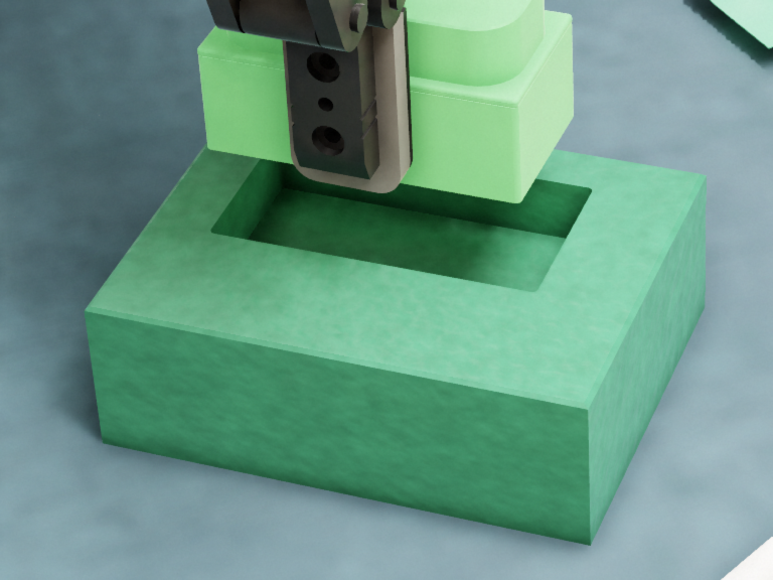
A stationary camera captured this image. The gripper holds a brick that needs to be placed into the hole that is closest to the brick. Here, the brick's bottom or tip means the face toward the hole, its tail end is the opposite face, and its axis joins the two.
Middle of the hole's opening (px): (401, 210)
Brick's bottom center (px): (391, 131)
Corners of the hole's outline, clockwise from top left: (277, 134), (593, 188), (536, 292), (208, 232)
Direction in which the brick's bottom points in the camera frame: [0.05, 0.81, 0.59]
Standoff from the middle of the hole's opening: 16.9 mm
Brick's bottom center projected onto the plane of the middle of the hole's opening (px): (395, 203)
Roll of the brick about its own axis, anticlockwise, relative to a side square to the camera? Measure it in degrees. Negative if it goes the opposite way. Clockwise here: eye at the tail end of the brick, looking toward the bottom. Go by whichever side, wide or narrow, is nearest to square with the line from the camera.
-23.3
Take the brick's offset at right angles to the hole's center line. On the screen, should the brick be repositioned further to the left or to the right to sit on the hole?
It should be repositioned further to the right.
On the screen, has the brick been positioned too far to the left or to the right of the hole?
It has been positioned too far to the left.
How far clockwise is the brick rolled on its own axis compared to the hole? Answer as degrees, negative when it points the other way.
0.6
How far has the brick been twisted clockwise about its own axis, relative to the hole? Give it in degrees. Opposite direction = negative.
0.6
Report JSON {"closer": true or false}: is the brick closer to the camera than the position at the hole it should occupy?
{"closer": false}
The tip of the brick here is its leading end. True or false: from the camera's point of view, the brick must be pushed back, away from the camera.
False
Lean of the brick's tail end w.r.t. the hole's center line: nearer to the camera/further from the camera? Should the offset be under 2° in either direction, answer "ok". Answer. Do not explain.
ok
